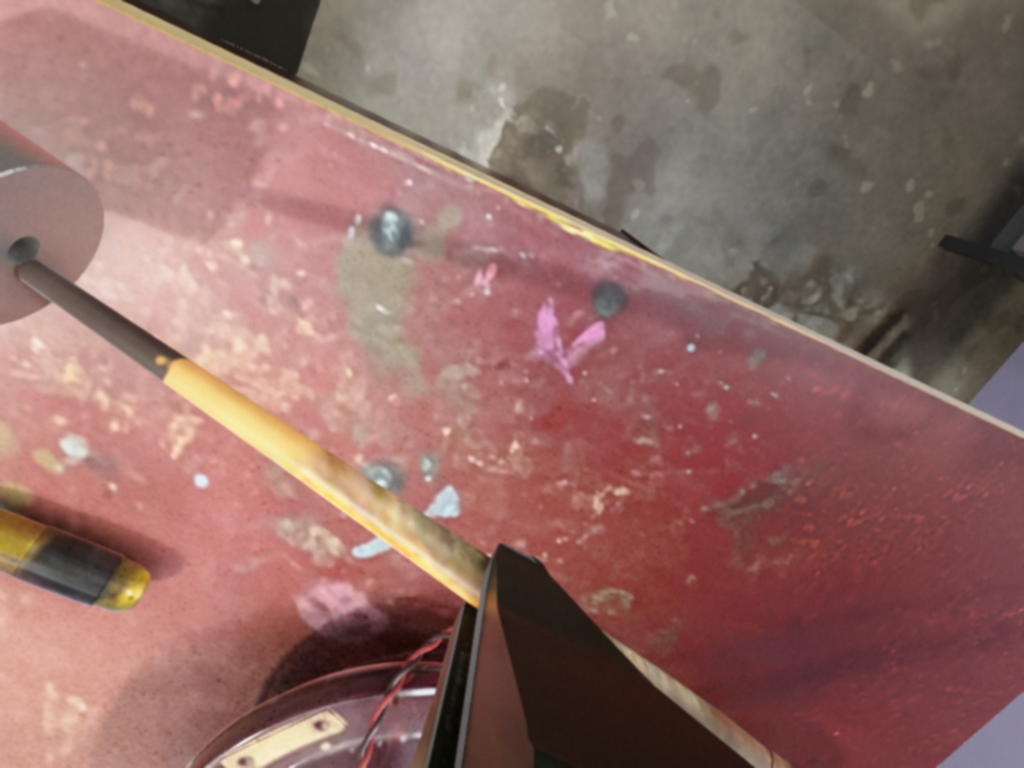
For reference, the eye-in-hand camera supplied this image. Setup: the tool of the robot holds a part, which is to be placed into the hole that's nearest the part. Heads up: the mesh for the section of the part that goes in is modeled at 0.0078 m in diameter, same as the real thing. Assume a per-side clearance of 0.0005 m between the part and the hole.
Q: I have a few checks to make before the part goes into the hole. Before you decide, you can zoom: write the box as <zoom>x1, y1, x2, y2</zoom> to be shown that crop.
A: <zoom>0, 210, 160, 370</zoom>
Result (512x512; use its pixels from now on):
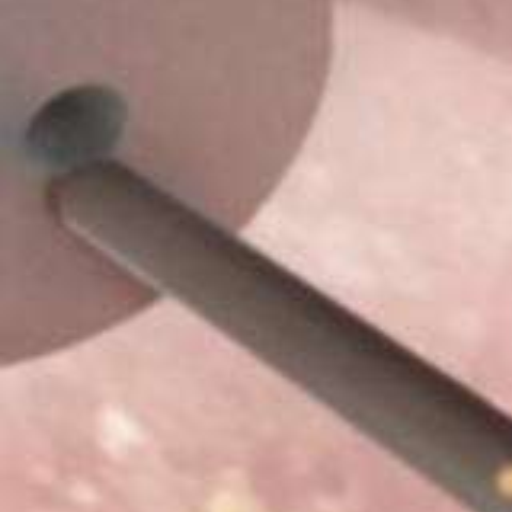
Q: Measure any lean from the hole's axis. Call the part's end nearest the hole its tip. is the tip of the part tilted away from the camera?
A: yes
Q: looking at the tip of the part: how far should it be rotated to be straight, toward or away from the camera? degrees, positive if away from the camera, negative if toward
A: -7°
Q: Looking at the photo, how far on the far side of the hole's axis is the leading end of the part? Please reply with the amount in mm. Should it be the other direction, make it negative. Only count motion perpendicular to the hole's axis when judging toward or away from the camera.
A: 3.4
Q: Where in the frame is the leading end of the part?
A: (84, 183)
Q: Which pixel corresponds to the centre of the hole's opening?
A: (76, 129)
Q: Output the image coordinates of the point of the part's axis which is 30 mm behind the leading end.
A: (363, 376)
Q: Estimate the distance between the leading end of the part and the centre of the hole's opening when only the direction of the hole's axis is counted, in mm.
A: 1.2 mm
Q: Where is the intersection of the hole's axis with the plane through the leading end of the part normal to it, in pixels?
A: (89, 138)
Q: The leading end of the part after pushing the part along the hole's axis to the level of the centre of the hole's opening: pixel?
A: (72, 175)
